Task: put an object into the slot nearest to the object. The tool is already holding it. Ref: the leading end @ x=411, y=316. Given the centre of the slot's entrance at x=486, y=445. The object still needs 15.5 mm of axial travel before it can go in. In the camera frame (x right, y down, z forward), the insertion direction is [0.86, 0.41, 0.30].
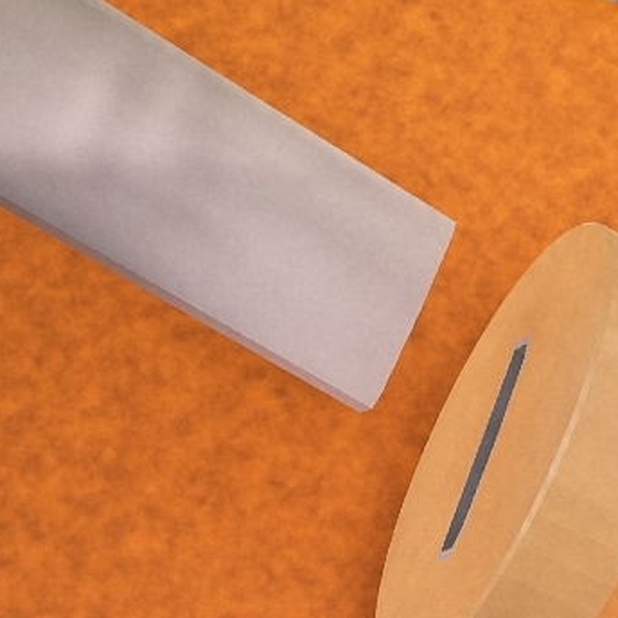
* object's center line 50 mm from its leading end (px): x=78, y=110
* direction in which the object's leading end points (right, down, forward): [0.77, 0.49, 0.41]
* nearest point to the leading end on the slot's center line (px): x=380, y=397
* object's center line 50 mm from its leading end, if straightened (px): x=52, y=147

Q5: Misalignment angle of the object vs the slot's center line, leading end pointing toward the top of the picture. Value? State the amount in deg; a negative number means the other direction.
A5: -6

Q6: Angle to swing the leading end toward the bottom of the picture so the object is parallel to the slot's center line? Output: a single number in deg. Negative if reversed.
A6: -6

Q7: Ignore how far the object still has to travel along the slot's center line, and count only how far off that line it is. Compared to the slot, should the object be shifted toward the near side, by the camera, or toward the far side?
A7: Toward the near side, 3.5 mm.

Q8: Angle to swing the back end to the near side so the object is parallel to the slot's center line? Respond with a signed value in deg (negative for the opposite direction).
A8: -7

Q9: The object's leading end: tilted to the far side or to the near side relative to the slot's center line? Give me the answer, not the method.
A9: far side
